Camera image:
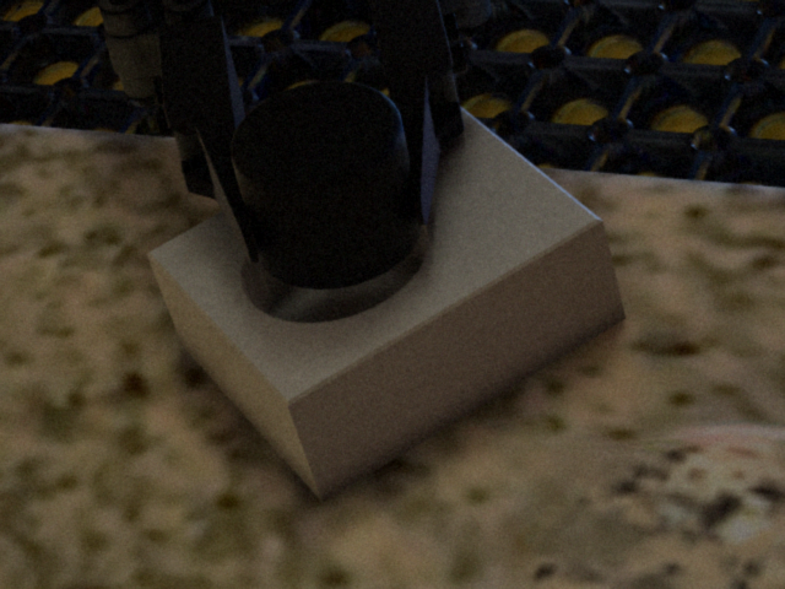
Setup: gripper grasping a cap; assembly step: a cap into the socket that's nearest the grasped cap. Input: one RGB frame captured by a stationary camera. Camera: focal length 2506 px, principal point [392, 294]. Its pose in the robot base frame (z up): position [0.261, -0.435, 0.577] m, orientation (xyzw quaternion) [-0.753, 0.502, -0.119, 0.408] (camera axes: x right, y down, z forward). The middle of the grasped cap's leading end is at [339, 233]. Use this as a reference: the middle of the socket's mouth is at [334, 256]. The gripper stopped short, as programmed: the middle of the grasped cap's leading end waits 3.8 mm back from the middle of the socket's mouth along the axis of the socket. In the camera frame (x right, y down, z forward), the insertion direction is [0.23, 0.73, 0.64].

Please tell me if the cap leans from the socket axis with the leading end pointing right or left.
left

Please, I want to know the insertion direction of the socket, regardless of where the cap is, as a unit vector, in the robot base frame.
[0.00, 0.00, -1.00]

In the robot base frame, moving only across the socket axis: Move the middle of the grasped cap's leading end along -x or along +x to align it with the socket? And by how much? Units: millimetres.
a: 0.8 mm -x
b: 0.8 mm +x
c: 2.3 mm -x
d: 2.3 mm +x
c

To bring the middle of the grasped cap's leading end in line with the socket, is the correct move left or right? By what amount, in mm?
2.2 mm left

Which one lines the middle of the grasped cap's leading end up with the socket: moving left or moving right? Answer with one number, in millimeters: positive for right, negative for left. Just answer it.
-2.2

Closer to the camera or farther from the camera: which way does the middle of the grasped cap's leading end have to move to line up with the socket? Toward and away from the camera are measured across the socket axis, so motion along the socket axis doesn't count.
closer

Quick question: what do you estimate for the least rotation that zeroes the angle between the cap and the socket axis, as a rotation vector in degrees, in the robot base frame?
[-3, -2, 0]
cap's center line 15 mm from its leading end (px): [324, 169]
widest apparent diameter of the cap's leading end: 167 px
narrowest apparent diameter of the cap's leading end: 105 px
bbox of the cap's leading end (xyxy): [256, 179, 422, 289]
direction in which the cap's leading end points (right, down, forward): [0.17, 0.74, 0.65]
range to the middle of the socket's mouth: 46.1 cm
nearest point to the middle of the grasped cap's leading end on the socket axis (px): [329, 240]
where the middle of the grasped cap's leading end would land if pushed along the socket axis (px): [344, 248]
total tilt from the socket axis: 4°
